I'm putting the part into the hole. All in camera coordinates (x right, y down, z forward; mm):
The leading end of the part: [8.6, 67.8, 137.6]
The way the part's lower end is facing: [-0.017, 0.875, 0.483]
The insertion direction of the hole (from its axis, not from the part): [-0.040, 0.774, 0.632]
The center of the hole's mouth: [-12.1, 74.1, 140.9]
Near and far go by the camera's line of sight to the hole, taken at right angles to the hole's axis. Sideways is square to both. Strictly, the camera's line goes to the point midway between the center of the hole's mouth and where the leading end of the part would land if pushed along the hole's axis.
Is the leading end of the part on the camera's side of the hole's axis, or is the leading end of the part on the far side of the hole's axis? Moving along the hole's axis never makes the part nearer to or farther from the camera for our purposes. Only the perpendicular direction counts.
Far side
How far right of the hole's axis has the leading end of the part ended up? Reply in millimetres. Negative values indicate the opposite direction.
20
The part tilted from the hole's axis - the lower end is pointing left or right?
Right
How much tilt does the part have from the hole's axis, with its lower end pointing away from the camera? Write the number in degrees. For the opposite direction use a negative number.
-10
